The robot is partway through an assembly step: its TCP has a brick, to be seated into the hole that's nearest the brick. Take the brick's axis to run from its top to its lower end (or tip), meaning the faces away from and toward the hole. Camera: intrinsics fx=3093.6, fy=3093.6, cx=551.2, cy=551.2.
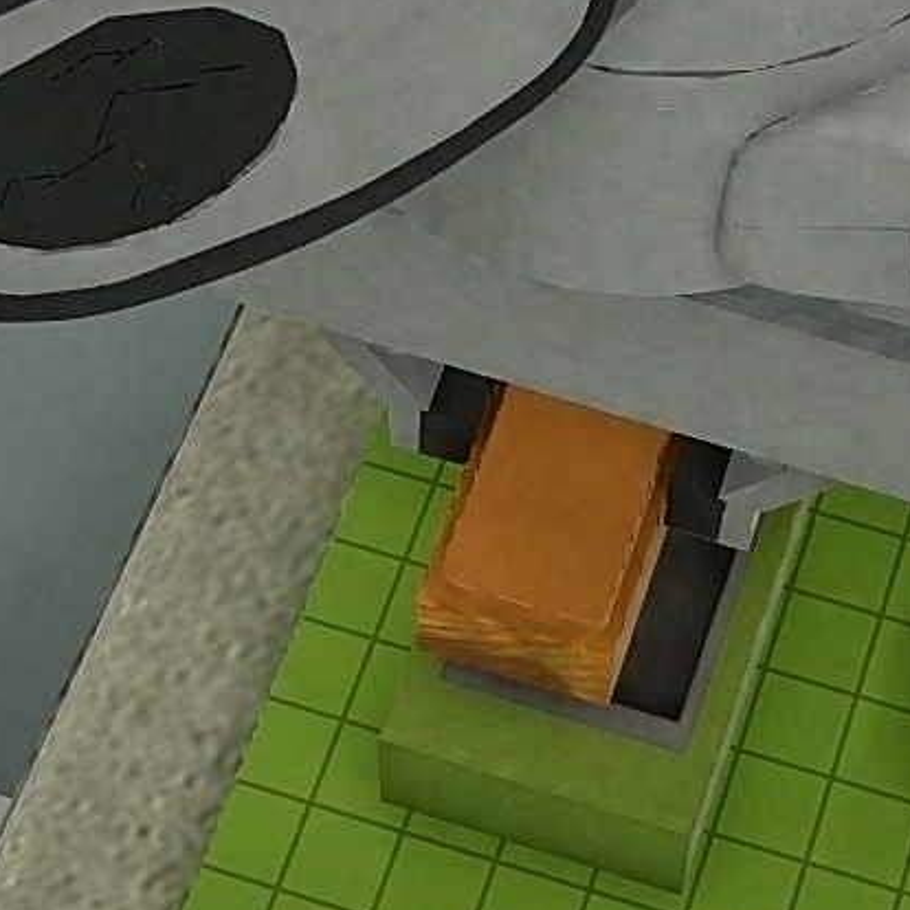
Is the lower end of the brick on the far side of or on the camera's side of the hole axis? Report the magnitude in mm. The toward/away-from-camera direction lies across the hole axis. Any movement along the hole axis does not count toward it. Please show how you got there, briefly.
Lower end at (572, 507), hole at (634, 512)
Gap along the axis ≈ 7.6 mm
Pushed straight in, it lands at (570, 529)
Its miss has a component of 22.0 px towards the camera
Scale that way ≈ 5.35 px/mm
Offset = 22.0 / 5.35 = 4.1 mm
Final answer: Camera's side, 4.1 mm
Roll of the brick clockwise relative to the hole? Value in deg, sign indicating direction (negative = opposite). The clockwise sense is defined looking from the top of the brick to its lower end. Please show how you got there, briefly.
Across its lower end, its midline runs from (479, 480) to (665, 534)
Matched to the hole, that would run from (479, 479) to (664, 535)
So it's rolled about 1° counterclockwise
Final answer: -1
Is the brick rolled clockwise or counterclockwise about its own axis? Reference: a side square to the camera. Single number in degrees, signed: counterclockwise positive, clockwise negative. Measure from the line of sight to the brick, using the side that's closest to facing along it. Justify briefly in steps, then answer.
Across its lower end, its midline runs from (479, 480) to (665, 534)
Square to the camera, that would run from (474, 501) to (669, 514)
So it's rolled about 14° clockwise
Final answer: -14
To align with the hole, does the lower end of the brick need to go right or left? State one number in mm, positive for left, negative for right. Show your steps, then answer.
Lower end at (572, 507), hole at (634, 512)
Gap along the axis ≈ 7.6 mm
Pushed straight in, it lands at (570, 529)
Its miss has a component of 62.2 px left
Scale that way ≈ 6.06 px/mm
Offset = 62.2 / 6.06 = 10.3 mm
Final answer: -10.3
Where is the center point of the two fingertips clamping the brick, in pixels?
(582, 465)
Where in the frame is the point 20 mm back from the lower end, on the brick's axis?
(575, 451)
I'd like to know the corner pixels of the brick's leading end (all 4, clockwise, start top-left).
(538, 318), (719, 371), (607, 707), (417, 650)
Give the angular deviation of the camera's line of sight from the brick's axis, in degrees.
26 degrees
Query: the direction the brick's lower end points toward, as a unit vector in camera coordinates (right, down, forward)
[-0.02, 0.43, 0.90]
